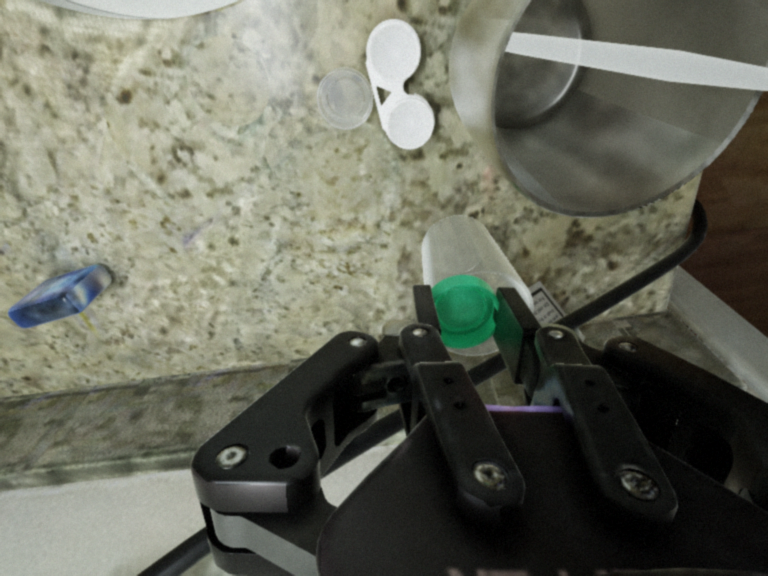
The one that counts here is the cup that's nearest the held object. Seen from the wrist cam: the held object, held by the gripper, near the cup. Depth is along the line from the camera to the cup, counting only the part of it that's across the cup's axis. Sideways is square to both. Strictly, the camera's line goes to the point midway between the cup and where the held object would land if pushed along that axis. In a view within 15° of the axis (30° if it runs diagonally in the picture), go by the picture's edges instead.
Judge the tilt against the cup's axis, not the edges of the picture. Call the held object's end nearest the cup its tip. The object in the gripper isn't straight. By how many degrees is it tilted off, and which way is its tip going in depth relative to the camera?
5°, tip away from the camera
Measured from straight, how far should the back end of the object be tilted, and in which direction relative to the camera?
5°, away from the camera
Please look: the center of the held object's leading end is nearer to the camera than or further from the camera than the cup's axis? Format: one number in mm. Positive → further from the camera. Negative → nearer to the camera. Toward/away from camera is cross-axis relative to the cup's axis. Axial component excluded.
-27.9
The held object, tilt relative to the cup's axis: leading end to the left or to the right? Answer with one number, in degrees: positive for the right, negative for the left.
0
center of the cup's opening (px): [480, 316]
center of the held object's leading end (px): [459, 306]
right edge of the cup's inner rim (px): [530, 301]
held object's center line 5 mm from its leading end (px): [461, 312]
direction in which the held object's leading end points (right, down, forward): [0.02, -0.47, 0.88]
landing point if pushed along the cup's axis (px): [451, 276]
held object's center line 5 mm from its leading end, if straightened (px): [461, 313]
